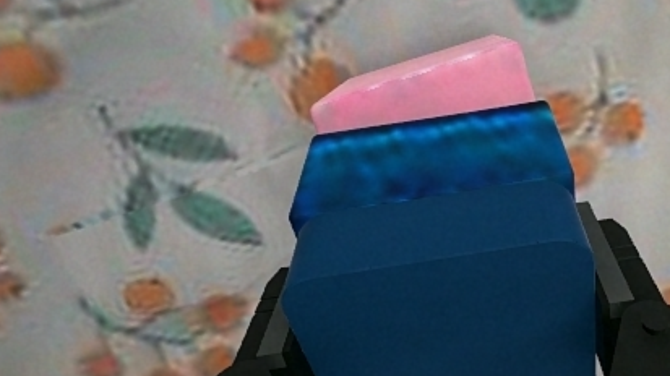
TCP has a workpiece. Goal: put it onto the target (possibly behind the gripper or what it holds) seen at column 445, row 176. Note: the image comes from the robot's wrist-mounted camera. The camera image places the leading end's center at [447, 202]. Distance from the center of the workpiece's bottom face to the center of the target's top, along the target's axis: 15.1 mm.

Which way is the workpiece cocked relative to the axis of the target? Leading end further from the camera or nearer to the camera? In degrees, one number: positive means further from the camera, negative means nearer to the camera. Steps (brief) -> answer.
Leading end at [447, 202]
30 mm back along its center line: [453, 284]
If it were straight, that would be at [450, 247]
The difference has a component of 41.9 px further from the camera
At about 3.82 px/mm, that's 41.9 / 3.82 = 11.0 mm
Its rear end leans asin(11.0 / 30) = 22° that way, so its leading end points nearer to the camera
Answer: -22

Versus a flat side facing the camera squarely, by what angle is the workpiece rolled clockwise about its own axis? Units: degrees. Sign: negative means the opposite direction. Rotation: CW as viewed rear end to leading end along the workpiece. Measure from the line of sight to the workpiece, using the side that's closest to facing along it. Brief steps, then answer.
Across its leading end, its midline runs from [341, 218] to [554, 185]
Square to the camera, that would run from [339, 210] to [553, 194]
So it's rolled about 6° anticlockwise
Answer: -6

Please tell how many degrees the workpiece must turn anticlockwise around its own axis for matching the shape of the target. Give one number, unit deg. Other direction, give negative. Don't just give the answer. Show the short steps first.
Across its leading end, its midline runs from [341, 218] to [554, 185]
Matched to the target, that would run from [346, 229] to [552, 174]
So it's rolled about 8° clockwise
Answer: 8

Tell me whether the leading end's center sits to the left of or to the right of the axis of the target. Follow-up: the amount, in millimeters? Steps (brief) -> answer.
Leading end at [447, 202], target at [445, 176]
Gap along the axis ≈ 15.1 mm
Pushed straight on, it lands at [447, 185]
Its miss has a component of 1.5 px to the right
Scale that way ≈ 3.07 px/mm
Offset = 1.5 / 3.07 = 0.5 mm
Answer: 0.5 mm right

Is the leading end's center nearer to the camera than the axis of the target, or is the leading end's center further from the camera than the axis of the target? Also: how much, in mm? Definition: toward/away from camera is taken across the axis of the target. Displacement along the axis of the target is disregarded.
3.2 mm further

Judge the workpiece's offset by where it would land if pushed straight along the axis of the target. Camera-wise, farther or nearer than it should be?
Farther
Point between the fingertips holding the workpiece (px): [450, 252]
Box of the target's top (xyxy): [304, 41, 575, 303]
